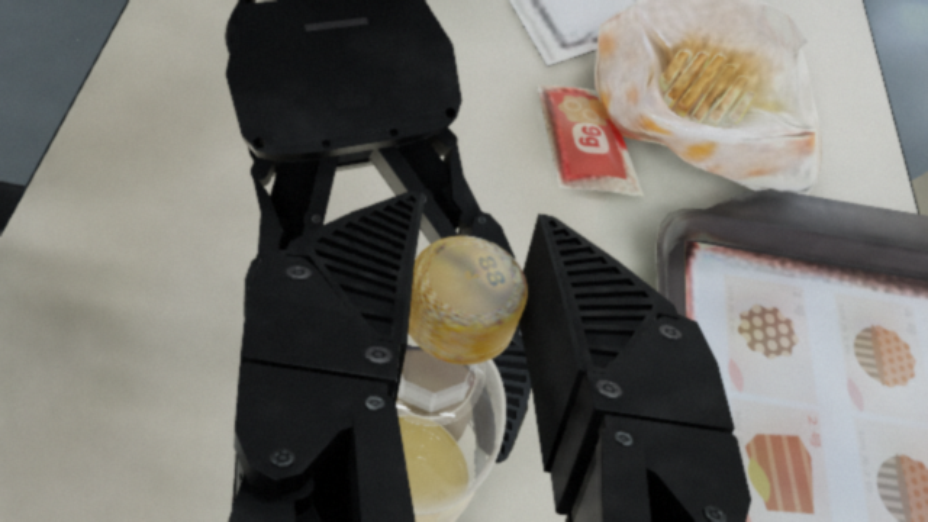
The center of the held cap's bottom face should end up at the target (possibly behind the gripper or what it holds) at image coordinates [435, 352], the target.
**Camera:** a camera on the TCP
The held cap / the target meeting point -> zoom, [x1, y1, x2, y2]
[310, 210, 550, 450]
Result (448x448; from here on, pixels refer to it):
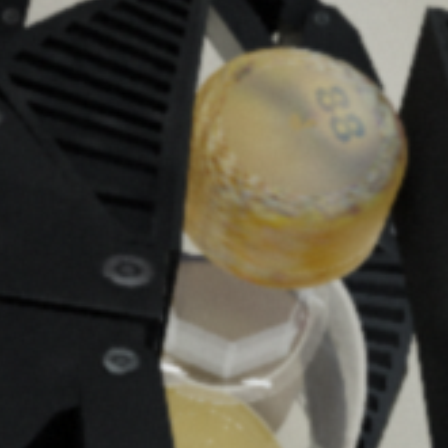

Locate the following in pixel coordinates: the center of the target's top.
(234, 266)

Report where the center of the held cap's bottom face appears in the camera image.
(278, 198)

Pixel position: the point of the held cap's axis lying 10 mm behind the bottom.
(291, 156)

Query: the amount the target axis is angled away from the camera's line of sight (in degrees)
21 degrees

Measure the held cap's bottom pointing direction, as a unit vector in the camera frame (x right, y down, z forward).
[-0.19, 0.63, 0.75]

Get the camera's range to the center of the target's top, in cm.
18.2 cm

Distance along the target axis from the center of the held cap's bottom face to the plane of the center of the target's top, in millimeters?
5.5 mm

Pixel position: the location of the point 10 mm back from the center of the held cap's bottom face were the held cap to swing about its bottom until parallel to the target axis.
(285, 168)

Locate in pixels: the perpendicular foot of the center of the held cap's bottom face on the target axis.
(237, 252)

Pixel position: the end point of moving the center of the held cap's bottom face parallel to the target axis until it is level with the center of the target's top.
(274, 213)

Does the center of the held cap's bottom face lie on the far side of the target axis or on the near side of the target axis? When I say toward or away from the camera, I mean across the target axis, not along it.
far side

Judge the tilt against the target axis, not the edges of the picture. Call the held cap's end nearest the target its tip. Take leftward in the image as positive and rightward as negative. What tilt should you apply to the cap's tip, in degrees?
-3°

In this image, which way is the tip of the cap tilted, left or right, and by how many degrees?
Left, 3 degrees

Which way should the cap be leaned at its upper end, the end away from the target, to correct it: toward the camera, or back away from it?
Toward the camera

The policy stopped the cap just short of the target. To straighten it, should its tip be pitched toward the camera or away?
Its tip should be pitched away from the camera.
